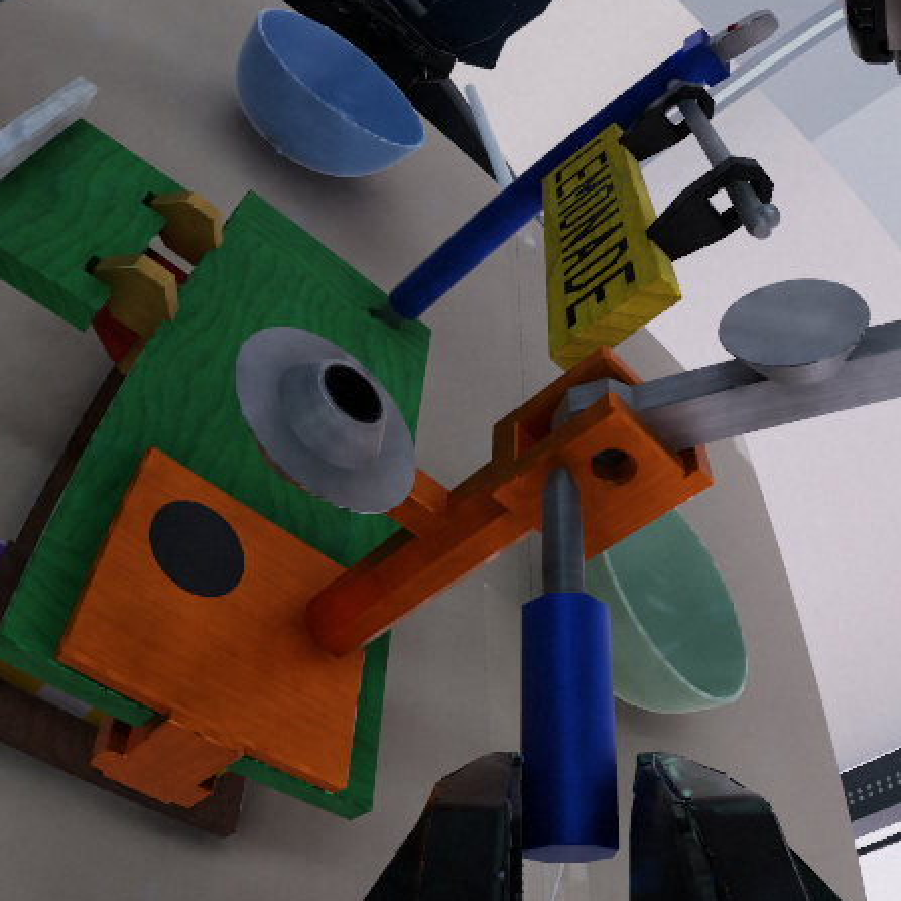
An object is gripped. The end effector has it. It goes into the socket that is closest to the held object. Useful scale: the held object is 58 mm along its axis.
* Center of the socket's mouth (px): [611, 467]
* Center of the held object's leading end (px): [560, 474]
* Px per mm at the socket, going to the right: 6.4
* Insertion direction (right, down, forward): [0.01, -0.78, 0.63]
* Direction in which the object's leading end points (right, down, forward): [0.01, -0.88, 0.48]

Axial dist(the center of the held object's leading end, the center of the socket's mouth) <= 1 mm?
Yes
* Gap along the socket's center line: 0.9 mm
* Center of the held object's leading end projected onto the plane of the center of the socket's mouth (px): [560, 470]

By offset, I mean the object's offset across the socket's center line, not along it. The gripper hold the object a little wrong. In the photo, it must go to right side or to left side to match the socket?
Right side

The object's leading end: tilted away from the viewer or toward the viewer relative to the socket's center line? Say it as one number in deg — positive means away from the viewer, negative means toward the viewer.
-10

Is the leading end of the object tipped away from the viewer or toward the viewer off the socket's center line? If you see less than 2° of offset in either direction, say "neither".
Toward

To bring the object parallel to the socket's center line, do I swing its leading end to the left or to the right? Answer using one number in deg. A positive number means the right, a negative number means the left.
-1
